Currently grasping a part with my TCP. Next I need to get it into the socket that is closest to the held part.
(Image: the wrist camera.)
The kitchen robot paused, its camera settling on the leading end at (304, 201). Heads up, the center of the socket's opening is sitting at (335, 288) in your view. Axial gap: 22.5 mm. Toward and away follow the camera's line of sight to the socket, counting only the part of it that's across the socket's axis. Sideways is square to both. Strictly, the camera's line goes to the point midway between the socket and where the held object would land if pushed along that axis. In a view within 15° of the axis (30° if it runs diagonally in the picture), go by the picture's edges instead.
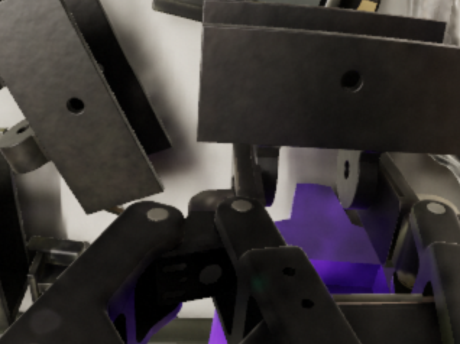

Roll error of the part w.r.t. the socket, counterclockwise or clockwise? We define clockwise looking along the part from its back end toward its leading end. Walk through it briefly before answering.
Across its leading end, its midline runs from (247, 199) to (359, 203)
Matched to the socket, that would run from (247, 198) to (359, 204)
So it's rolled about 2° counterclockwise
Answer: Counterclockwise

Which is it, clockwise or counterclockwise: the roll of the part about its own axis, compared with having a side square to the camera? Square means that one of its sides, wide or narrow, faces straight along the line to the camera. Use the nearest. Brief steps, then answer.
Across its leading end, its midline runs from (247, 199) to (359, 203)
Square to the camera, that would run from (248, 191) to (360, 211)
So it's rolled about 14° counterclockwise
Answer: Counterclockwise

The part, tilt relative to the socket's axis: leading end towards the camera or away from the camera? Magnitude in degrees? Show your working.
Leading end at (304, 201)
50 mm back along its center line: (328, 47)
If it were straight, that would be at (340, 52)
The difference has a component of 3.4 px away from the camera
At about 1.2 px/mm, that's 3.4 / 1.2 = 2.8 mm
Its back end leans asin(2.8 / 50) = 3° that way, so its leading end points towards the camera
Answer: 3 degrees towards

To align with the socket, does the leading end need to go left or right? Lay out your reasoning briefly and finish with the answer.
Leading end at (304, 201), socket at (335, 288)
Gap along the axis ≈ 22.5 mm
Pushed straight in, it lands at (290, 254)
Its miss has a component of 53.0 px left
Scale that way ≈ 3.01 px/mm
Offset = 53.0 / 3.01 = 17.6 mm
Answer: Right

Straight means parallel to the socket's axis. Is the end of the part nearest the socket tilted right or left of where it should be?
right

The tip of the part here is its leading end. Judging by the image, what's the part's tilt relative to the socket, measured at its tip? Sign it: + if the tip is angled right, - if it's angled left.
4°

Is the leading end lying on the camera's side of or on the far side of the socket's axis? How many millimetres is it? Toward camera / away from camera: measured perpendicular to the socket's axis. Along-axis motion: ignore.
9.4 mm to the far side
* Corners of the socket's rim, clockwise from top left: (275, 256), (381, 264), (397, 320), (280, 314)
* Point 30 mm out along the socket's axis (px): (361, 215)
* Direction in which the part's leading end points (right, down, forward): [-0.06, 0.89, 0.45]
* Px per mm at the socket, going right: 3.1
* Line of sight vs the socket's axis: 47 degrees
